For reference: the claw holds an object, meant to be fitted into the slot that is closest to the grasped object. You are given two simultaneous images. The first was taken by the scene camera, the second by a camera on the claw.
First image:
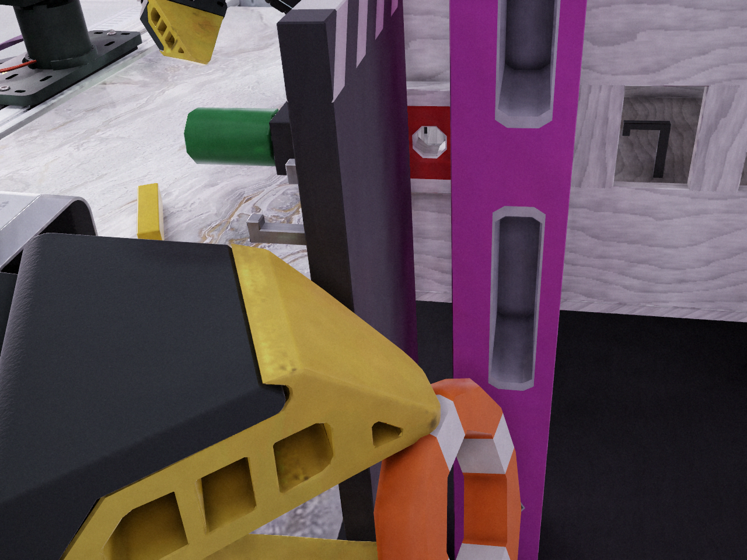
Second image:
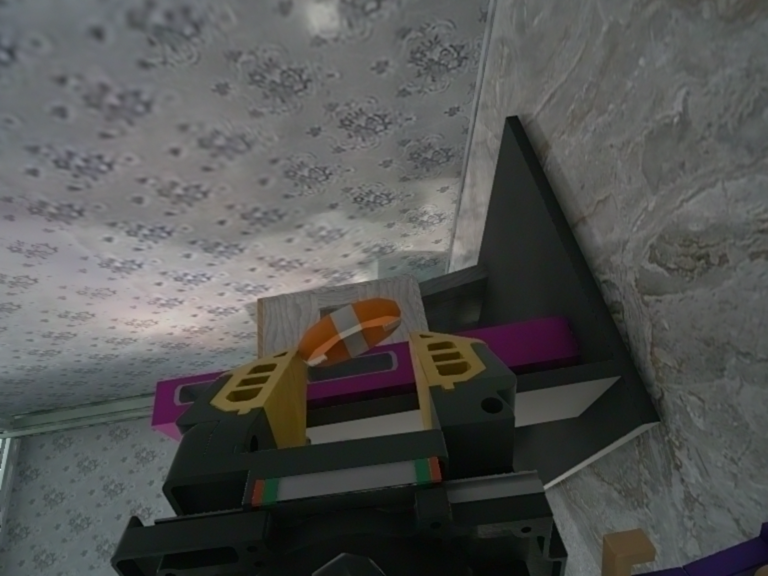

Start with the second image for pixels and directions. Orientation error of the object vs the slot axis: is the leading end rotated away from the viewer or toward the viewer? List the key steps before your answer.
If it were straight, the object would be seen about 26° from end-on
It's seen about 15° from end-on
Its rear end leans 26 - 15 = 11° toward the viewer, so its leading end points away from the viewer
Final answer: away
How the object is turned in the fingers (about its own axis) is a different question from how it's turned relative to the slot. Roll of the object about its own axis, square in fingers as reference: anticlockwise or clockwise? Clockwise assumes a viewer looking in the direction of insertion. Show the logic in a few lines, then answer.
Across its leading end, its midline runs from (340, 354) to (373, 338)
Square in the fingers, that would run from (338, 348) to (374, 343)
So it's rolled about 19° anticlockwise
Final answer: anticlockwise
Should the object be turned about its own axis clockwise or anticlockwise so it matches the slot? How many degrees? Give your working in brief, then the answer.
Across its leading end, its midline runs from (340, 354) to (373, 338)
Matched to the slot, that would run from (338, 349) to (374, 343)
So it's rolled about 17° anticlockwise
Final answer: clockwise, 17°
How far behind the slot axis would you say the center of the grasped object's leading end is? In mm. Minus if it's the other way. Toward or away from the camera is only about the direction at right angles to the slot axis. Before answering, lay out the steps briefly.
The second image: leading end at (356, 346), slot at (349, 367)
The first image: leading end at (489, 425), slot at (514, 305)
Let g be the gap along the axis, d the offset away from the second image's camera, and s the offset to the right in the second image
s ≈ 6.6 mm
In the second image it looks 8.3 mm out along the axis: 0.4 g + 0.92 d - 0.03 s = 8.3
In the first image it looks 24.7 mm out along the axis: 0.58 g - 0.15 d + 0.8 s = 24.7
Solving: g = 32.2 mm, d = -4.8 mm
Final answer: -4.8
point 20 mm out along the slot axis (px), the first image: (510, 361)
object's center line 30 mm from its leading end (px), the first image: (444, 541)
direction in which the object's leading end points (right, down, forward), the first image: [0.38, -0.52, 0.76]
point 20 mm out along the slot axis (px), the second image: (344, 352)
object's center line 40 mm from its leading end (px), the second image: (346, 322)
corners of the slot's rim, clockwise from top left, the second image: (306, 365), (391, 352), (393, 369), (307, 383)
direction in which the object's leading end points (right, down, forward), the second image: [0.05, 0.36, 0.93]
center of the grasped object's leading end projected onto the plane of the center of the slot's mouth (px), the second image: (363, 371)
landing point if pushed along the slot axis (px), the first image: (498, 329)
